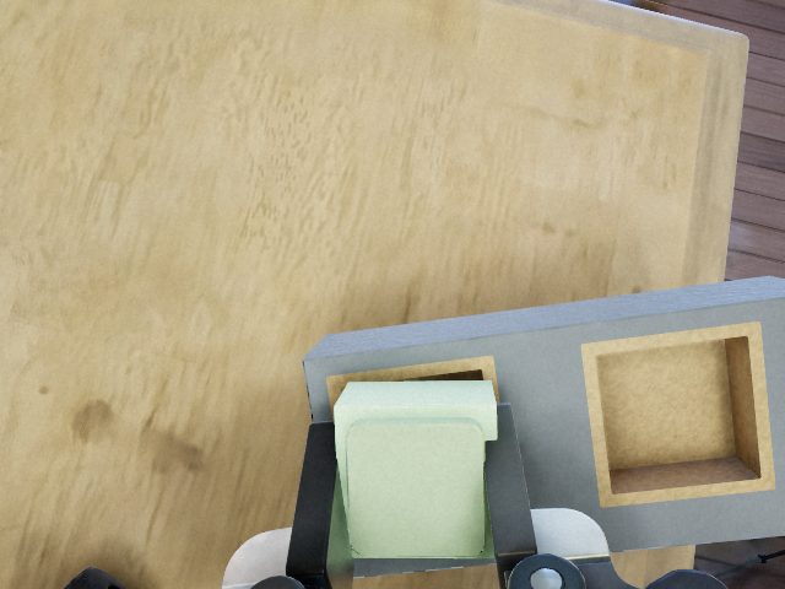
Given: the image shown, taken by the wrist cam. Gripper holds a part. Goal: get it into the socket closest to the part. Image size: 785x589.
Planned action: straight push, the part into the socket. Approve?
No. Turn the part 6° counterclockwise, as seen from its rear end. Then slide it straight in.

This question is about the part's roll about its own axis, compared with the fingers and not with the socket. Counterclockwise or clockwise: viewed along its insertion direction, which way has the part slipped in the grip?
It has slipped clockwise in the grip.
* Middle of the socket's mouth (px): [420, 446]
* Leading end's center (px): [421, 450]
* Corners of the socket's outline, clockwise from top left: [339, 387], [482, 369], [501, 506], [361, 521]
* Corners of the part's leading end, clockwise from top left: [347, 381], [491, 379], [494, 517], [353, 517]
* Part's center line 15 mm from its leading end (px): [418, 474]
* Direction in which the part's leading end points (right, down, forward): [0.08, -0.12, 0.99]
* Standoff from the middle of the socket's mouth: 3 mm
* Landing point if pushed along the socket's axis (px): [421, 445]
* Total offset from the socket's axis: 0 mm
